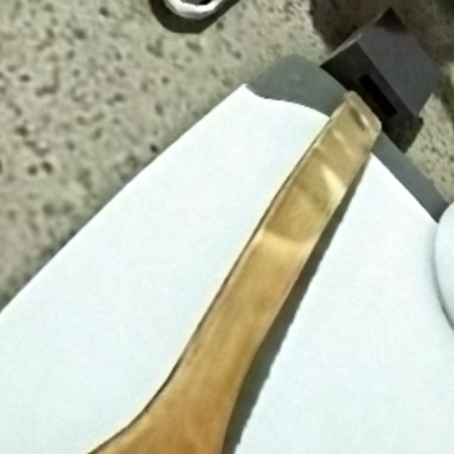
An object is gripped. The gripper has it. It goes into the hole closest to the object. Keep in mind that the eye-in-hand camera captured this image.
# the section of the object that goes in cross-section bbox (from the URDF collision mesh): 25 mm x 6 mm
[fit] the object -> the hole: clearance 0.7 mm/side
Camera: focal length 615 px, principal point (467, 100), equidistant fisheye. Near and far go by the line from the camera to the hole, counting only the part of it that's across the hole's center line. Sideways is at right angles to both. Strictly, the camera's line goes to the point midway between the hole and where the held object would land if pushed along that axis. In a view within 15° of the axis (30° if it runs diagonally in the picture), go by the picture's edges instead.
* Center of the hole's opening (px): (377, 96)
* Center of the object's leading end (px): (364, 109)
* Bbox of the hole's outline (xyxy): [357, 72, 398, 118]
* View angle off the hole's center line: 38 deg
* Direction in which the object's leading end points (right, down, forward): [0.07, -0.36, 0.93]
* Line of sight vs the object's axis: 26 deg
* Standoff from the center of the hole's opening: 12.8 mm
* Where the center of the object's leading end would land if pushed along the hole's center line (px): (374, 96)
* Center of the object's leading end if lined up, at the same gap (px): (367, 108)
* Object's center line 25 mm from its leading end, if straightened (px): (342, 136)
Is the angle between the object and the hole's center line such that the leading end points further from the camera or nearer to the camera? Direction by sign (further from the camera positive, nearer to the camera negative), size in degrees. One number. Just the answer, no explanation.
15
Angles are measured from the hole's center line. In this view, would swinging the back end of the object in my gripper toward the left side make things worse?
No
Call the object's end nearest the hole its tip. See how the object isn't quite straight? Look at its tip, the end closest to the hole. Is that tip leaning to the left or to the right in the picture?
Left
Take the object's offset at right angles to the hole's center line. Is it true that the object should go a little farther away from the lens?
No
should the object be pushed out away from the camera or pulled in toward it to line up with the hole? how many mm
pulled in toward the camera, 1.8 mm
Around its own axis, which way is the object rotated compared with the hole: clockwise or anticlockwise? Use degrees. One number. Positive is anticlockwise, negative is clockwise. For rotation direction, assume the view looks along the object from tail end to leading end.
2
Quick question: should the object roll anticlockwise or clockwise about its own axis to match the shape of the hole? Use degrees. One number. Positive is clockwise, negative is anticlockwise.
2
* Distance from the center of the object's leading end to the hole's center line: 2.2 mm
